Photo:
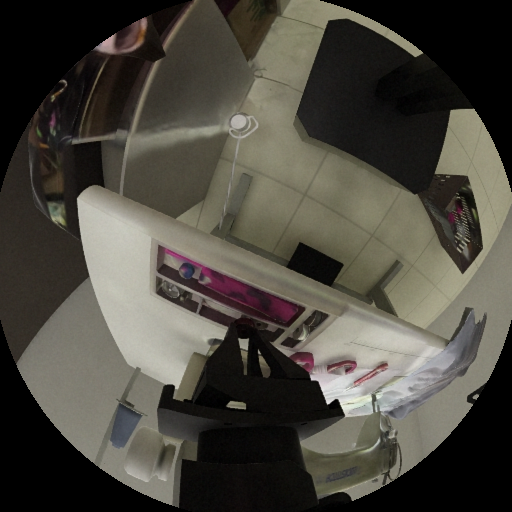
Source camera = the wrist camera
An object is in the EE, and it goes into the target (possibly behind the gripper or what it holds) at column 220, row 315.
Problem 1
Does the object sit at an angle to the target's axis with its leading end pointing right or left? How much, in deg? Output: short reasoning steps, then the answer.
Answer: Leading end at (243,325)
10 mm back along its center line: (243,333)
If it were straight, that would be at (241,333)
The difference has a component of 1.5 px right
At about 1.11 px/mm, that's 1.5 / 1.11 = 1.4 mm
Its back end leans asin(1.4 / 10) = 8° that way, so its leading end points left
=> Left, 8°
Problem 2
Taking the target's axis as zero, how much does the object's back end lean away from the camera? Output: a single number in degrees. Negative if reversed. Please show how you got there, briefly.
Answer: Leading end at (243,325)
10 mm back along its center line: (243,333)
If it were straight, that would be at (241,333)
The difference has a component of 1.1 px towards the camera
At about 0.6 px/mm, that's 1.1 / 0.6 = 1.8 mm
Its back end leans asin(1.8 / 10) = 10° that way, so its leading end points away from the camera
=> -10
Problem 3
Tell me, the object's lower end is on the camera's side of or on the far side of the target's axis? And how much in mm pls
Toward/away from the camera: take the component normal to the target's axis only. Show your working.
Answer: Leading end at (243,325), target at (220,315)
Gap along the axis ≈ 9.7 mm
Pushed straight in, it lands at (245,317)
Its miss has a component of 5.1 px towards the camera
Scale that way ≈ 0.6 px/mm
Offset = 5.1 / 0.6 = 8.5 mm
=> Camera's side, 8.5 mm
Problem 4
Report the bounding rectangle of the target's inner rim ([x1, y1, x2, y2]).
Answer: [197, 298, 245, 330]
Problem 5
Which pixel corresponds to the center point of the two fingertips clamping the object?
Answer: (241,330)
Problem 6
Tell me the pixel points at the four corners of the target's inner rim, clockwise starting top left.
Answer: (202,298), (245,315), (236,330), (197,314)
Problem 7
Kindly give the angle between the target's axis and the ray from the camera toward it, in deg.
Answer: 53°
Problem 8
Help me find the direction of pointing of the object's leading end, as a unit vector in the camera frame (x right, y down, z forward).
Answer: [-0.05, -0.40, 0.92]
